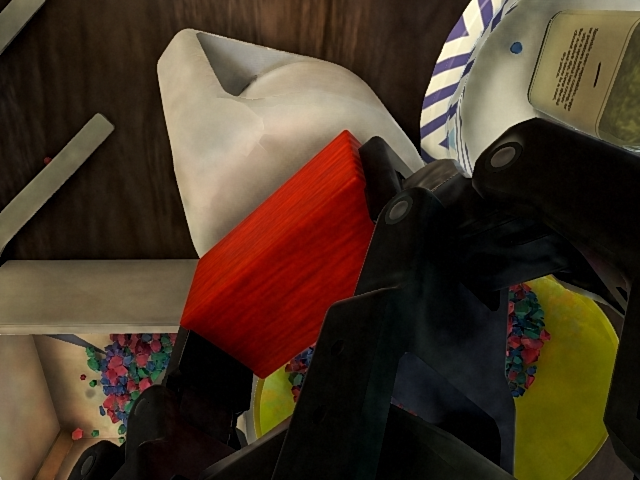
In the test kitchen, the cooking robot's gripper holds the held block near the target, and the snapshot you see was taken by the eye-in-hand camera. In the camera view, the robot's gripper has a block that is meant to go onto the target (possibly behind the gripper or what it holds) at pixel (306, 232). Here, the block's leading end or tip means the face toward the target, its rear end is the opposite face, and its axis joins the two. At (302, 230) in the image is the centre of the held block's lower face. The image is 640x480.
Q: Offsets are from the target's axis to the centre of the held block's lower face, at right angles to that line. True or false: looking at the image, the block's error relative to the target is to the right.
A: False
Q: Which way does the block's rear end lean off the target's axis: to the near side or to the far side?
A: far side
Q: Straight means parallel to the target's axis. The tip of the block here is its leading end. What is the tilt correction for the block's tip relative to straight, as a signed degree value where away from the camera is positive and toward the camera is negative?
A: +7°
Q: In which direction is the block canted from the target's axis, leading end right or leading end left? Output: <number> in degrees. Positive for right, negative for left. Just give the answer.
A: -1
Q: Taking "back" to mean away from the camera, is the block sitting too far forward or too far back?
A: too far forward
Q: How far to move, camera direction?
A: 3 mm away from the camera.
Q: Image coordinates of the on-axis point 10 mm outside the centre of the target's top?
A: (306, 247)
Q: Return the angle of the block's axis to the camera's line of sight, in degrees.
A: 31°
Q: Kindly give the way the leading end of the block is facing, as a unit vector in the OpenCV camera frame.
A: [-0.03, -0.53, 0.84]
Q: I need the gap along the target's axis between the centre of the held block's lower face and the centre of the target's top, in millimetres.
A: 5 mm
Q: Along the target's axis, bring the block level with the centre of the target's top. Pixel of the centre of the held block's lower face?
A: (302, 223)
